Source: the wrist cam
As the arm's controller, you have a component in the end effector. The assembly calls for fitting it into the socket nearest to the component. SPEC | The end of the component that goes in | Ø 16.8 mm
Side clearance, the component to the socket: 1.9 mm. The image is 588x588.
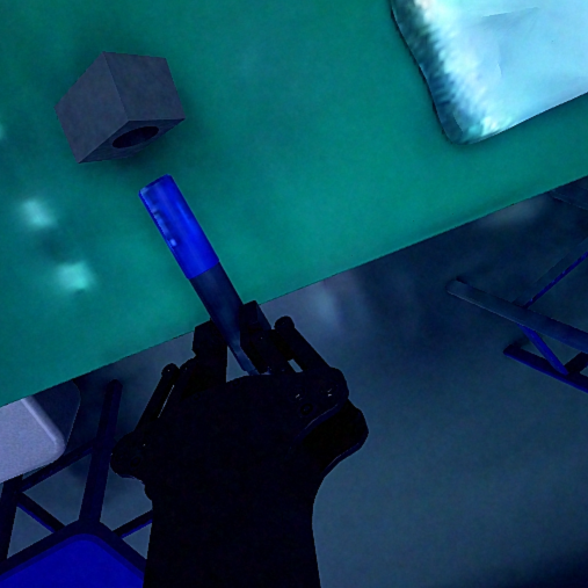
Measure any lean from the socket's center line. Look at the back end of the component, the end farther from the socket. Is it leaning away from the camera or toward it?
Away

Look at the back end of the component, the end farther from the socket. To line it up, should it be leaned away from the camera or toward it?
Toward it

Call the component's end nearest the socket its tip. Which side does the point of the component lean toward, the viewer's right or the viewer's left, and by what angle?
The viewer's left, 10°

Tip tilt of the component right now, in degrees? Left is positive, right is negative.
+10°
